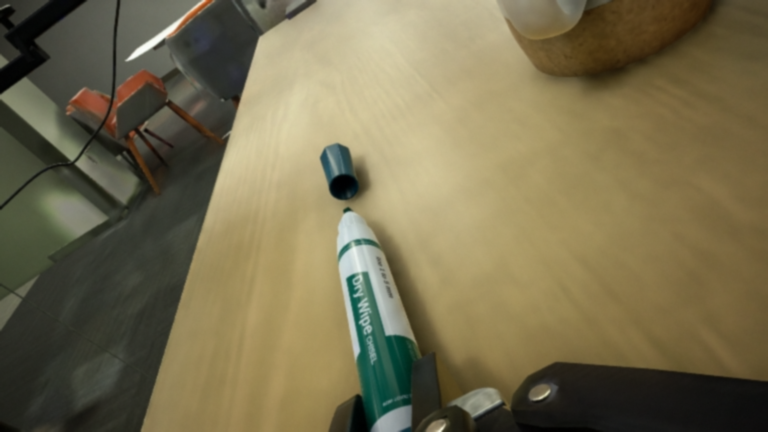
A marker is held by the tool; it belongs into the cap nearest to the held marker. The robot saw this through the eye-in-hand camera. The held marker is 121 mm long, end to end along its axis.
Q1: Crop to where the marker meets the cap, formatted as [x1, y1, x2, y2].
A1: [280, 140, 380, 240]
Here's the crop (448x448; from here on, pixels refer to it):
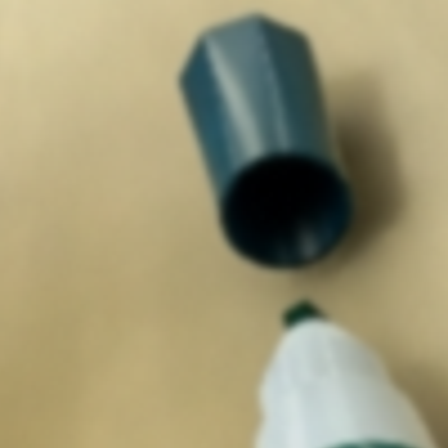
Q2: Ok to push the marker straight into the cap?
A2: Yes. It's lined up and straight, so guide it straight in.
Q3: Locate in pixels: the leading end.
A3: x=308, y=316
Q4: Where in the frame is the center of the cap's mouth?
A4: x=286, y=211
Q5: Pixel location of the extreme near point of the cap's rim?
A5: x=272, y=158
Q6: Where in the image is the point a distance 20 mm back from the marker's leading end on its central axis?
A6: x=337, y=423
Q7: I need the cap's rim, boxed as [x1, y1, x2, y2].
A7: [226, 156, 346, 264]
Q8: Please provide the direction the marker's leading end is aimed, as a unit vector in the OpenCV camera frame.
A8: [-0.20, -0.50, 0.84]
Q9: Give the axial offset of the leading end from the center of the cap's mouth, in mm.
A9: 19.3 mm
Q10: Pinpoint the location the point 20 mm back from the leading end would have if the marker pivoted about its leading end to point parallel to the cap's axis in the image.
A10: x=337, y=425
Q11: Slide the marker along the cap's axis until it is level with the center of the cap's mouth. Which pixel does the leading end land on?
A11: x=284, y=227
